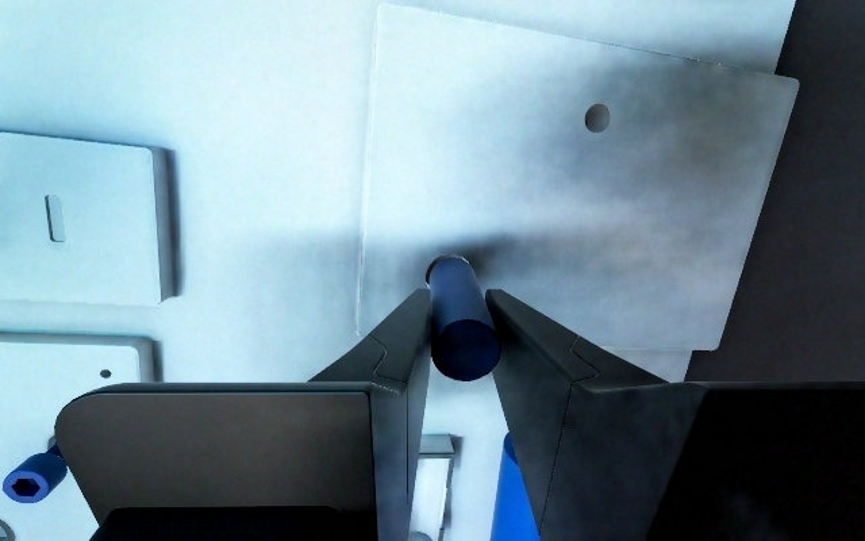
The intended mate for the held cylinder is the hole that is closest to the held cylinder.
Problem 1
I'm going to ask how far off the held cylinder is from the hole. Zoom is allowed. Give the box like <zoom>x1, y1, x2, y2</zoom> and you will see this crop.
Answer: <zoom>380, 230, 520, 370</zoom>
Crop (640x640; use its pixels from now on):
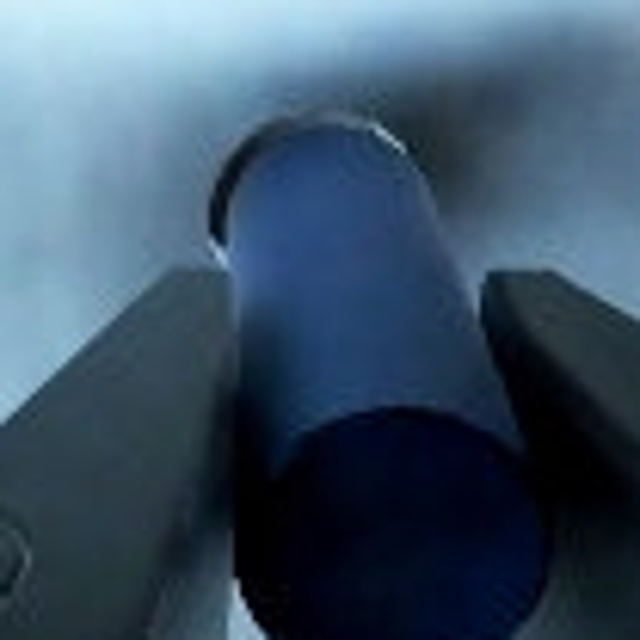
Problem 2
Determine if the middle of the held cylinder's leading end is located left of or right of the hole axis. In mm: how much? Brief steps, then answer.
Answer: Leading end at (330, 223), hole at (318, 217)
Gap along the axis ≈ 3.1 mm
Pushed straight in, it lands at (322, 212)
Its miss has a component of 3.9 px right
Scale that way ≈ 12.73 px/mm
Offset = 3.9 / 12.73 = 0.3 mm
=> right, 0.3 mm
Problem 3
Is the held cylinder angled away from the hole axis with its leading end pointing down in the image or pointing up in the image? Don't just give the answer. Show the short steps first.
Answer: Leading end at (330, 223)
30 mm back along its center line: (362, 392)
If it were straight, that would be at (432, 363)
The difference has a component of 27.4 px down in the image
At about 15.86 px/mm, that's 27.4 / 15.86 = 1.7 mm
Its rear end leans asin(1.7 / 30) = 3° that way, so its leading end points up in the image
=> up
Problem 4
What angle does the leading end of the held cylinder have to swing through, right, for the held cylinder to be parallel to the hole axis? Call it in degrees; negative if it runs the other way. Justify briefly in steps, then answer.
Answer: Leading end at (330, 223)
30 mm back along its center line: (362, 392)
If it were straight, that would be at (432, 363)
The difference has a component of 68.4 px left
At about 16.5 px/mm, that's 68.4 / 16.5 = 4.1 mm
Its rear end leans asin(4.1 / 30) = 8° that way, so its leading end points right
=> -8
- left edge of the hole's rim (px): (209, 222)
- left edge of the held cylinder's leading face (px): (226, 223)
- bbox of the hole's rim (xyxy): [210, 111, 424, 320]
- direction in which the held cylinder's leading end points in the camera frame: [-0.02, -0.31, 0.95]
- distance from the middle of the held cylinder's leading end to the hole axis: 0.5 mm
